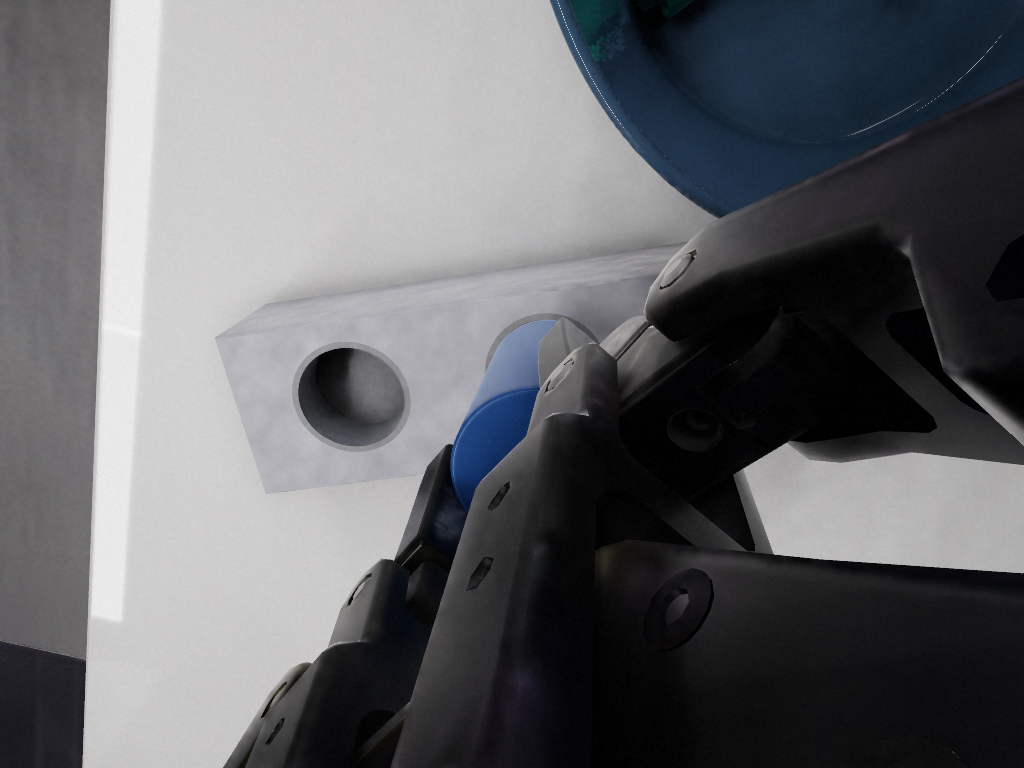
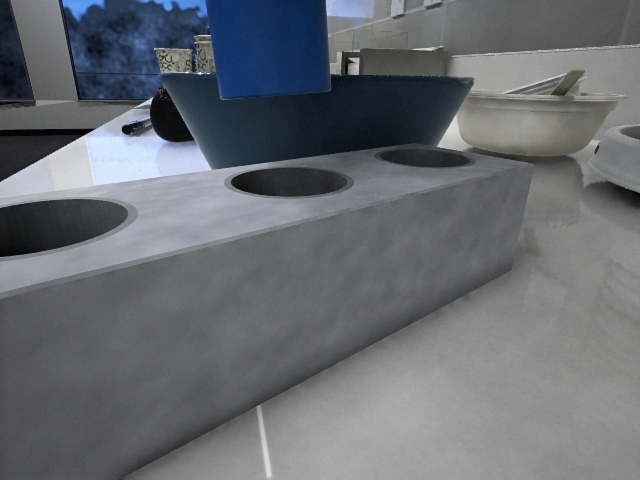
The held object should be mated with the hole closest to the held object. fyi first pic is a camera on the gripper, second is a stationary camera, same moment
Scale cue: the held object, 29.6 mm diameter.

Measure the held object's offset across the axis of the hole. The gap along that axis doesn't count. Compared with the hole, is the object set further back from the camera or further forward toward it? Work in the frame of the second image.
Further back
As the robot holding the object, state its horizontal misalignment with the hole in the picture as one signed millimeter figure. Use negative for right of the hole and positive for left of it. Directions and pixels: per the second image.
+3.2 mm
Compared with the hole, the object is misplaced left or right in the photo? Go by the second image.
Left
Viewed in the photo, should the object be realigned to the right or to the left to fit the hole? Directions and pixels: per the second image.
Right
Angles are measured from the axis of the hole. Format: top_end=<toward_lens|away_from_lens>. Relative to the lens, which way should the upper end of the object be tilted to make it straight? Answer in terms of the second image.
top_end=toward_lens
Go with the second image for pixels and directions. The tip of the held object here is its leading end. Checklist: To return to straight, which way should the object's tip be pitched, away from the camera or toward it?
The tip should be pitched 3° away from the camera.
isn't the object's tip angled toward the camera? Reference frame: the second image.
yes
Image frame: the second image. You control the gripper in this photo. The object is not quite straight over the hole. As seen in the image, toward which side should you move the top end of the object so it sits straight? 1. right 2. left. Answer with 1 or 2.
1
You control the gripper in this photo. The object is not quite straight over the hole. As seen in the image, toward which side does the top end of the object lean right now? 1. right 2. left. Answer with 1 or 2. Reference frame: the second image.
2
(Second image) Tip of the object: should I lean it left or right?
Left.
